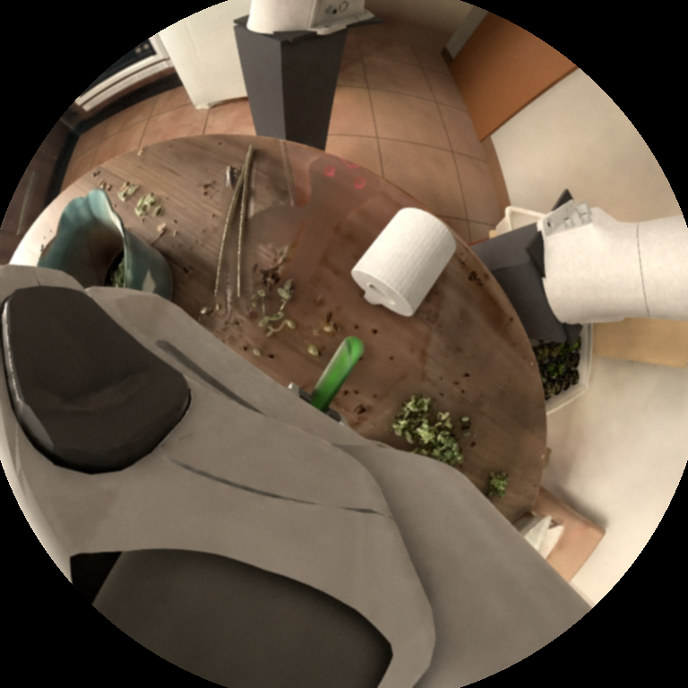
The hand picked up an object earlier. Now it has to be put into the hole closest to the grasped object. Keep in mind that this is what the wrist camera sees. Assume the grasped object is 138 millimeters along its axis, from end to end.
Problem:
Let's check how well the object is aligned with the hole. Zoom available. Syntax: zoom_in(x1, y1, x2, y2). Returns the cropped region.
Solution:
zoom_in(280, 270, 440, 430)
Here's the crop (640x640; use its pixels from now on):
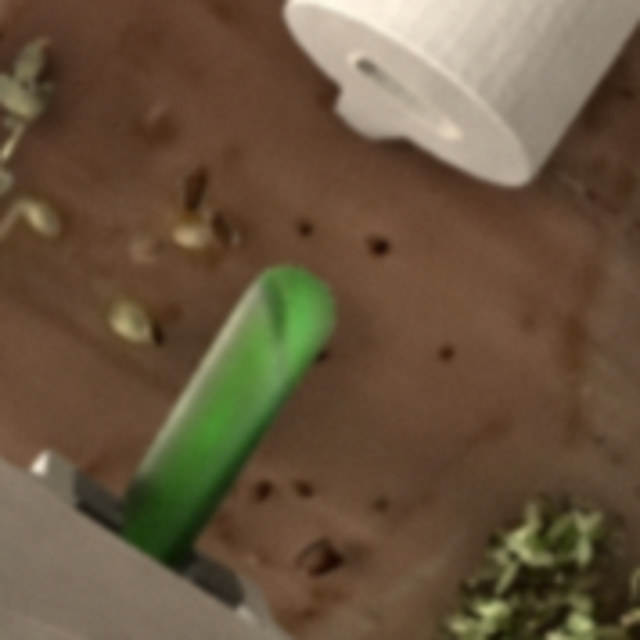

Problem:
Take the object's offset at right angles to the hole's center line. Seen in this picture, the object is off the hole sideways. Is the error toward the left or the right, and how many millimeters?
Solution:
Toward the right, 5.1 mm

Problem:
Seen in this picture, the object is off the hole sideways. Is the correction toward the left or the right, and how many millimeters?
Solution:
Toward the left, 5.1 mm

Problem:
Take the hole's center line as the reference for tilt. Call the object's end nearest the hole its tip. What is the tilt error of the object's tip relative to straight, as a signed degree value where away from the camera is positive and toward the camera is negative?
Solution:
+9°

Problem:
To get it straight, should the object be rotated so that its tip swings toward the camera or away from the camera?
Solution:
Toward the camera

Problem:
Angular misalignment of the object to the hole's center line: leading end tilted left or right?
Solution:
left

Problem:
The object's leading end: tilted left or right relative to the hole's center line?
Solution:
left

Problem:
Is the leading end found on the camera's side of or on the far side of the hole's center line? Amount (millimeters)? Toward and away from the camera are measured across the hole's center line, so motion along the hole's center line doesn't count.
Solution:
Hard to tell from this view: somewhere between 5.0 mm to the camera's side and 5.0 mm to the far side. I'd look again from closer, or from another side.
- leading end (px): (311, 277)
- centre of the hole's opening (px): (405, 97)
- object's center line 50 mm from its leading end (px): (145, 530)
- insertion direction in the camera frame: [0.59, -0.81, 0.00]
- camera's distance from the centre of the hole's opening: 17.1 cm
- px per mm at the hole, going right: 5.9
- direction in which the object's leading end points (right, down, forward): [0.54, -0.83, 0.15]
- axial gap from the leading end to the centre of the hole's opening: 33.9 mm
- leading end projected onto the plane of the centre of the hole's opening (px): (428, 116)
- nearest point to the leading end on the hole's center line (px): (286, 258)
